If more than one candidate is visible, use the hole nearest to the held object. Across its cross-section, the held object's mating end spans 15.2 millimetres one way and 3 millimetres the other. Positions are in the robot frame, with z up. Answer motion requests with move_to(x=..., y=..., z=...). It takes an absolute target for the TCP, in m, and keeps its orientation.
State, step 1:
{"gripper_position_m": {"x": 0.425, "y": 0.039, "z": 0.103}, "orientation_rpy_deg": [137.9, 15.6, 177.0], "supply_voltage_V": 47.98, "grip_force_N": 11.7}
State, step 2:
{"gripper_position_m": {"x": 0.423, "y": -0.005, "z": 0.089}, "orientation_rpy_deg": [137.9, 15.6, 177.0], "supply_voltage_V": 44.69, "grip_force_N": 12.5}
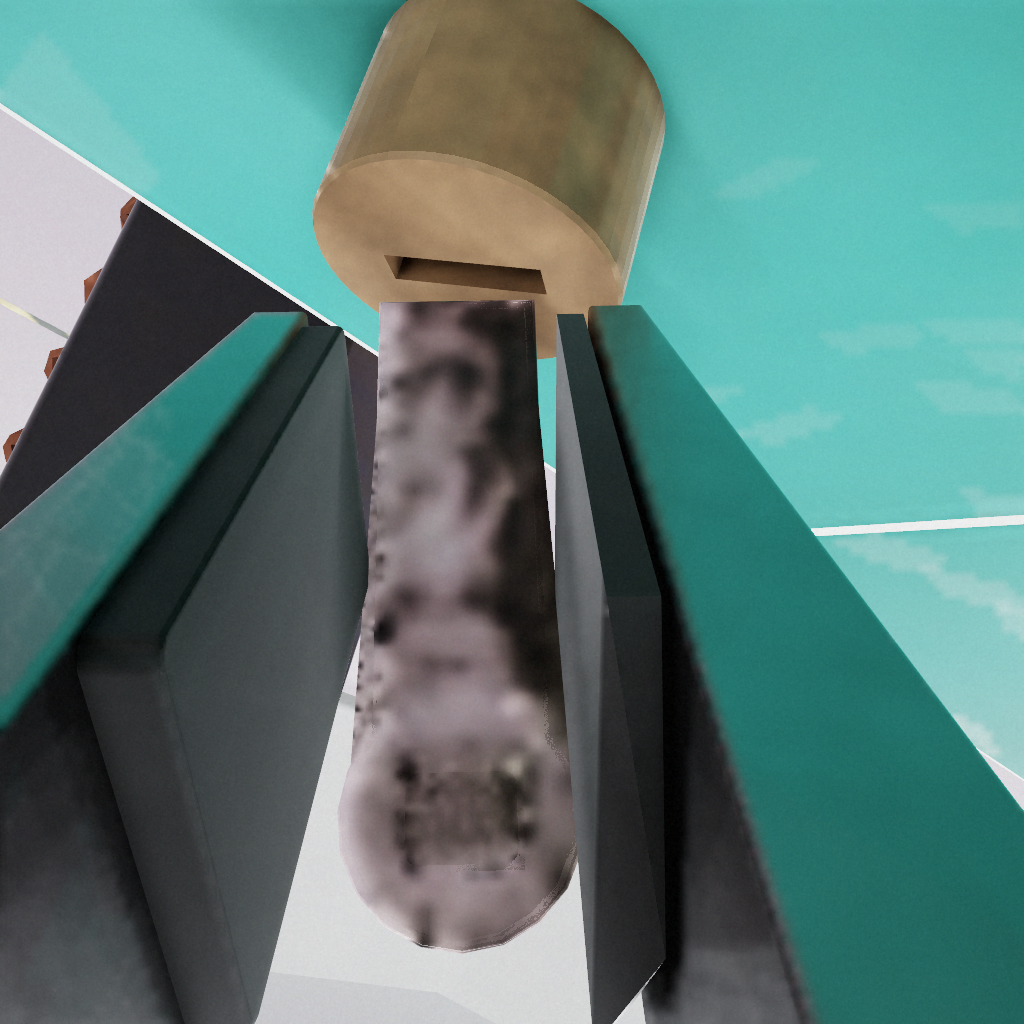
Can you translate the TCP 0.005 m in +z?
move_to(x=0.423, y=-0.005, z=0.094)

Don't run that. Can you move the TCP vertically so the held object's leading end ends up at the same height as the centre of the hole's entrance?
move_to(x=0.423, y=-0.005, z=0.085)
